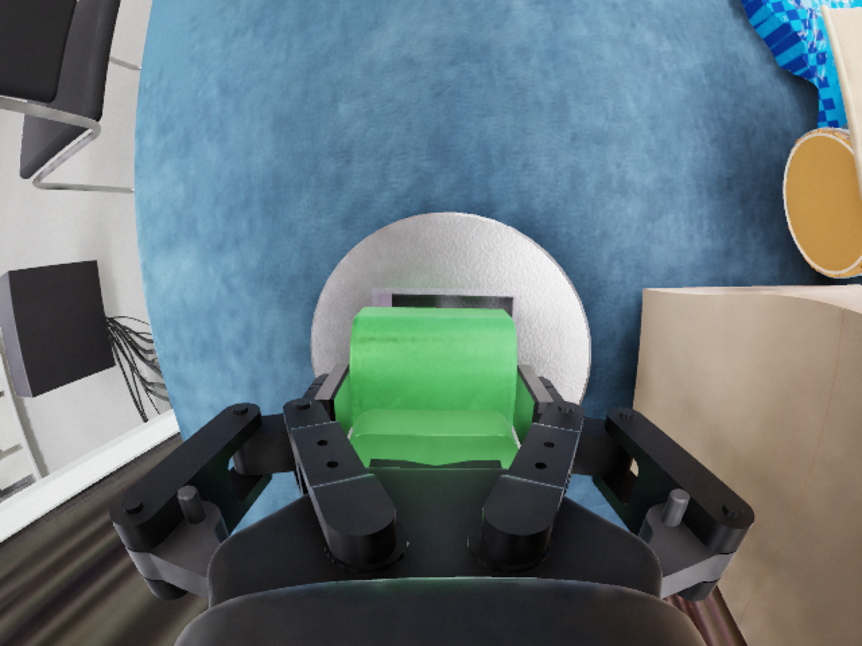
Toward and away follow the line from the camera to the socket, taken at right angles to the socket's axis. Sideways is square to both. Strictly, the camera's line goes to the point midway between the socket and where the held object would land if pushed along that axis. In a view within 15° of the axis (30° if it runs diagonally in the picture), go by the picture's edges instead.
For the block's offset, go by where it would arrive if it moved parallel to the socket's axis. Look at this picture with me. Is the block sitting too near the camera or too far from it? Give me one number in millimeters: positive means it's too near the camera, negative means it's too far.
-6 mm

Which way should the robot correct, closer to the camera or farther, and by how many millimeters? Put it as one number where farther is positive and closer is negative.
-6 mm

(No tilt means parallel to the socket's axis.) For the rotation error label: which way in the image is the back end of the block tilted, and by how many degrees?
Right, 9°

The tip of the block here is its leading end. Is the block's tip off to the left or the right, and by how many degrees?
The left, 9°

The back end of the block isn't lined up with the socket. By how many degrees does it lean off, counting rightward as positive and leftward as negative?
+9°

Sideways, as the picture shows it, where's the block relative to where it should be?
Too far left

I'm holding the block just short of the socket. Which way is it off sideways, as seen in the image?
Left.
